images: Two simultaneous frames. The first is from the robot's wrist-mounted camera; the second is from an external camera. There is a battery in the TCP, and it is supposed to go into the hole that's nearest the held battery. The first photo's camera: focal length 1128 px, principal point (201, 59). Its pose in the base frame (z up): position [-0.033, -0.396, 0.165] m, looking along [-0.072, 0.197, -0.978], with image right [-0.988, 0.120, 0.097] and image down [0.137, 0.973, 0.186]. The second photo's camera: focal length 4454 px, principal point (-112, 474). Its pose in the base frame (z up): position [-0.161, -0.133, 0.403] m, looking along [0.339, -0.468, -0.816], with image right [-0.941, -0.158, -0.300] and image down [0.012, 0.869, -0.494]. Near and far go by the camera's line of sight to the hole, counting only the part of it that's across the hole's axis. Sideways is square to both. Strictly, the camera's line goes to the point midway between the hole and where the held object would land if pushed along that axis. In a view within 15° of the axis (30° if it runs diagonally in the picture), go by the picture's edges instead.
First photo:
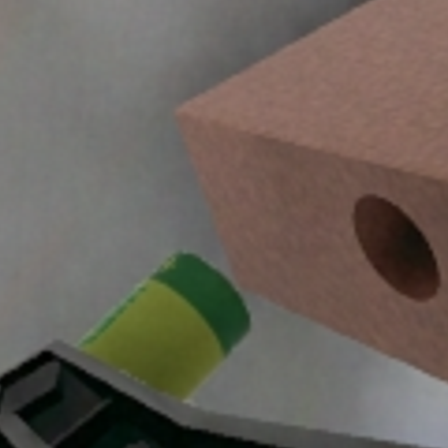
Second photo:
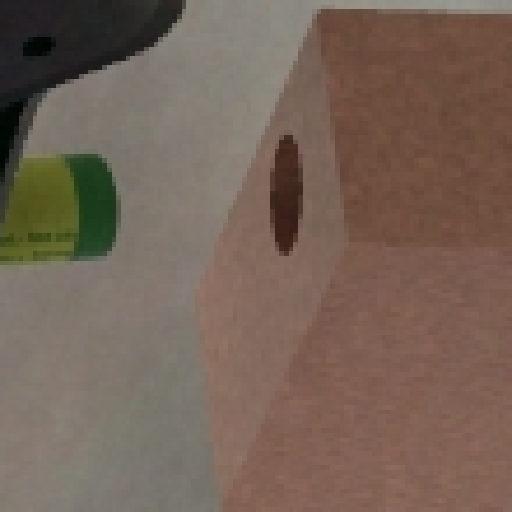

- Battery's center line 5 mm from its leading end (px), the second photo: (61, 208)
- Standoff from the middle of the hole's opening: 15.0 mm
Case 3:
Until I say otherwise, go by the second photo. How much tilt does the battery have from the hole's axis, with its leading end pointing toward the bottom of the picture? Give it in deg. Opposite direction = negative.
-5
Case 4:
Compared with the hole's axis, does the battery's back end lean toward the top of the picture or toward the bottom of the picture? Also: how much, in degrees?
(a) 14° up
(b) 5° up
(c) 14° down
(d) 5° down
d
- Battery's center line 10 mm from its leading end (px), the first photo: (146, 358)
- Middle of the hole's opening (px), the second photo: (285, 194)
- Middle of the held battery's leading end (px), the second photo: (110, 204)
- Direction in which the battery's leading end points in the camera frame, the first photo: [0.67, -0.57, 0.48]
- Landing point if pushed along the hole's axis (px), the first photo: (337, 206)
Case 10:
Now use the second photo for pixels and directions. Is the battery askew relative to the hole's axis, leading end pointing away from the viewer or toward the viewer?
Away
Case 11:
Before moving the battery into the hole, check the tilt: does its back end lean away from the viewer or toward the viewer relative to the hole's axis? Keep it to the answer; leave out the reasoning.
Toward
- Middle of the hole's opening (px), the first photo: (394, 248)
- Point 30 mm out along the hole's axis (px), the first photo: (136, 429)
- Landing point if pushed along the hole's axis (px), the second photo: (264, 207)
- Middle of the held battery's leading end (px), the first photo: (220, 283)
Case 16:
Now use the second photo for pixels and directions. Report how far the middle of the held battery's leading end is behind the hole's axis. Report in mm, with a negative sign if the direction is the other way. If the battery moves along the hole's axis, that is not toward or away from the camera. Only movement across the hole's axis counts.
7.7
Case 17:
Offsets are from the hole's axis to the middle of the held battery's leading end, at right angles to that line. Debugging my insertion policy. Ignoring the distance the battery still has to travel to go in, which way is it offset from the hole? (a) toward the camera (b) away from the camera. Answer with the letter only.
b
